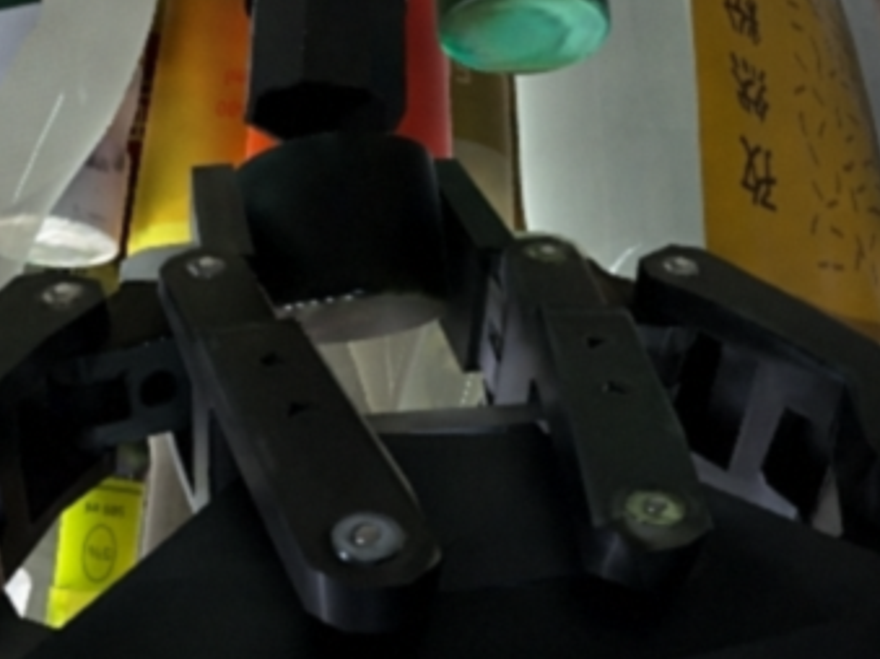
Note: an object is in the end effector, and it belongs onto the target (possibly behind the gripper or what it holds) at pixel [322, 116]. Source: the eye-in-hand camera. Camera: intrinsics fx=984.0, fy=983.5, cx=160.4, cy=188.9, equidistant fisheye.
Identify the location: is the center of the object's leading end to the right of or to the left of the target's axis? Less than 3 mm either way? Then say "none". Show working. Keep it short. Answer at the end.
Leading end at (331, 172), target at (322, 116)
Gap along the axis ≈ 11.1 mm
Pushed straight on, it lands at (333, 112)
Its miss has a component of 10.7 px right
Scale that way ≈ 5.81 px/mm
Offset = 10.7 / 5.81 = 1.8 mm
So: none
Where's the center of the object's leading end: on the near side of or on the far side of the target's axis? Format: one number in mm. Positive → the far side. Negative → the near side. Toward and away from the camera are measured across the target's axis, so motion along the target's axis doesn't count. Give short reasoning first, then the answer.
Leading end at (331, 172), target at (322, 116)
Gap along the axis ≈ 11.1 mm
Pushed straight on, it lands at (333, 112)
Its miss has a component of 4.5 px to the near side
Scale that way ≈ 2.59 px/mm
Offset = 4.5 / 2.59 = 1.7 mm
So: -1.7
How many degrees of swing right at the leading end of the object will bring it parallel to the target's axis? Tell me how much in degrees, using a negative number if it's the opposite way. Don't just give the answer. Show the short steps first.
Leading end at (331, 172)
20 mm back along its center line: (345, 289)
If it were straight, that would be at (326, 288)
The difference has a component of 19.0 px right
At about 6.25 px/mm, that's 19.0 / 6.25 = 3.0 mm
Its tail end leans asin(3.0 / 20) = 9° that way, so its leading end points left
So: 9
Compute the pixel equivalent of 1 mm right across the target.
5.8
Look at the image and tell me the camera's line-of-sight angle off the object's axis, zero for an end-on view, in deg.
69°
